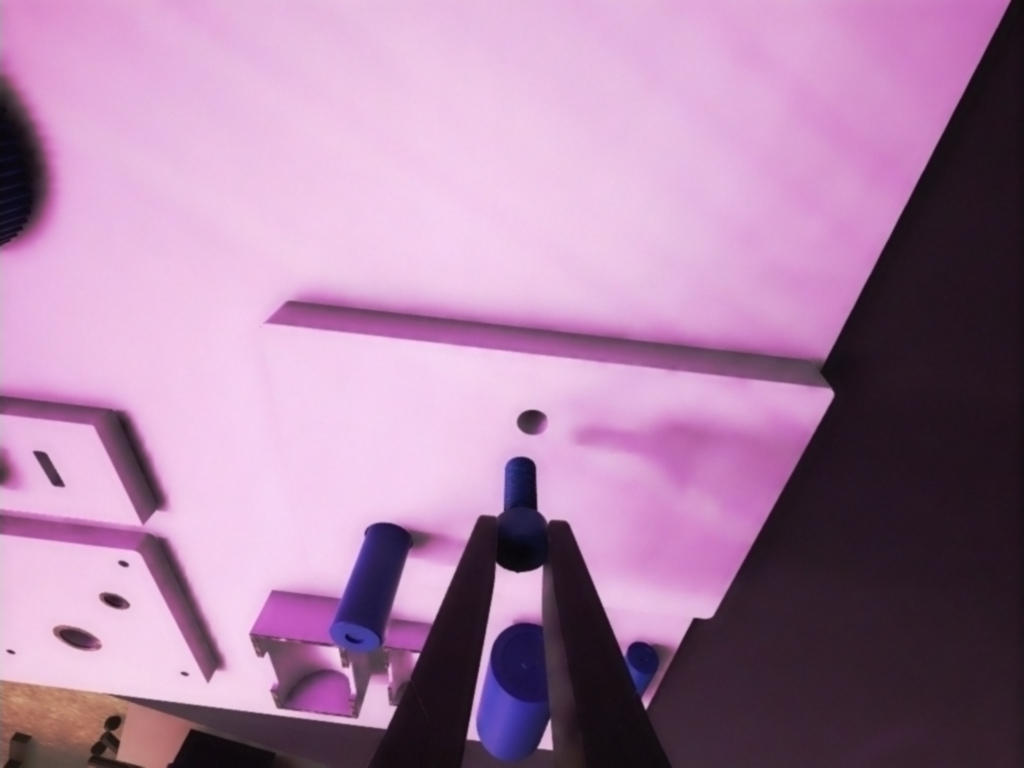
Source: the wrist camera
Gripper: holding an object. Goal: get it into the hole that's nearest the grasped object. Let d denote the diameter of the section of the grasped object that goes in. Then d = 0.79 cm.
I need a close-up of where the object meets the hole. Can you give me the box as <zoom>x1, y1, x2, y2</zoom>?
<zoom>400, 400, 590, 590</zoom>
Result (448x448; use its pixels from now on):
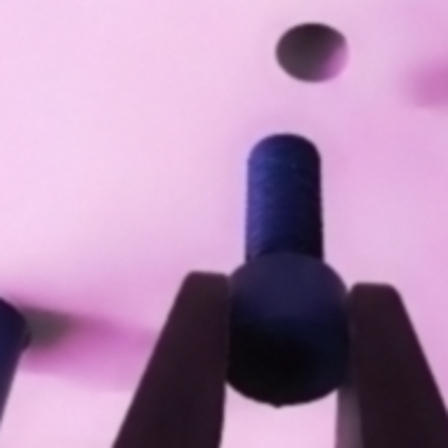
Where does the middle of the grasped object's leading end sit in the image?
(284, 157)
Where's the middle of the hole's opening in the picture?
(313, 53)
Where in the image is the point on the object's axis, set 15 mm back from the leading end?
(284, 258)
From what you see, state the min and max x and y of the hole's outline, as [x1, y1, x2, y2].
[276, 24, 350, 82]
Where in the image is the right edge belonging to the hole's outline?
(350, 57)
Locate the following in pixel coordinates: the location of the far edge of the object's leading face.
(282, 184)
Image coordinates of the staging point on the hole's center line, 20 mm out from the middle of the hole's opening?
(305, 172)
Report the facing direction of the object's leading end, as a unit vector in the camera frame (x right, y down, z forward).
[0.01, -0.53, 0.84]
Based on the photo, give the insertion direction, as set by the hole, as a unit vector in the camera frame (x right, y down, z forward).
[0.08, -0.56, 0.82]
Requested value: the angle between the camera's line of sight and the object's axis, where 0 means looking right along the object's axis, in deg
42
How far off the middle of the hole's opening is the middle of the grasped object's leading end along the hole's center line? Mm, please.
15.5 mm
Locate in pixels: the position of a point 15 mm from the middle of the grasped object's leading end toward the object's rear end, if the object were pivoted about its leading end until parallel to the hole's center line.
(274, 262)
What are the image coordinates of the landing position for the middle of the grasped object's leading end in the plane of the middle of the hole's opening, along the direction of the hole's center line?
(292, 67)
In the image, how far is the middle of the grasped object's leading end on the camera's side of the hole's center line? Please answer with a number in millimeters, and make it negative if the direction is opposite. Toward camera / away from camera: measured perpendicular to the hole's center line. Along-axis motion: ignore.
-2.4
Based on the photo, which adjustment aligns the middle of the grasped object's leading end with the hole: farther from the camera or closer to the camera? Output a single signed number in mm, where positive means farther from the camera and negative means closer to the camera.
-2.4
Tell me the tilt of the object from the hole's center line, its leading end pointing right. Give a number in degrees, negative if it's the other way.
-4
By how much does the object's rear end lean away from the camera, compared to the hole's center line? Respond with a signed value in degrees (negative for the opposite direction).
-2
